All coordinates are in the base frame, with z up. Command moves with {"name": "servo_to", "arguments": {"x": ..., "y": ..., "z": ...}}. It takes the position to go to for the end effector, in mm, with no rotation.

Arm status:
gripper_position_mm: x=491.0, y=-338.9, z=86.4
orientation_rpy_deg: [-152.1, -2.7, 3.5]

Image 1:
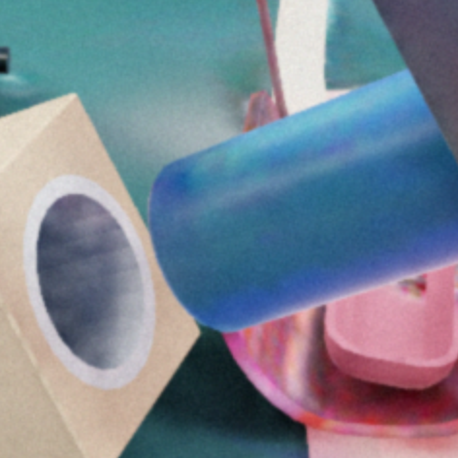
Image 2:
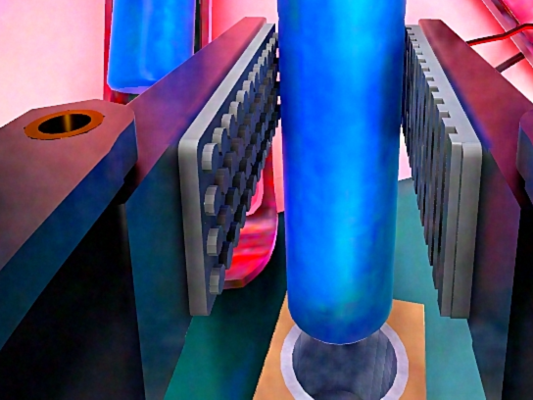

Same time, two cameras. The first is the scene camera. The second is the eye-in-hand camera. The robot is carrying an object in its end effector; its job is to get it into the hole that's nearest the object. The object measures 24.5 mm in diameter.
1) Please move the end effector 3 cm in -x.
{"name": "servo_to", "arguments": {"x": 461.0, "y": -338.9, "z": 86.4}}
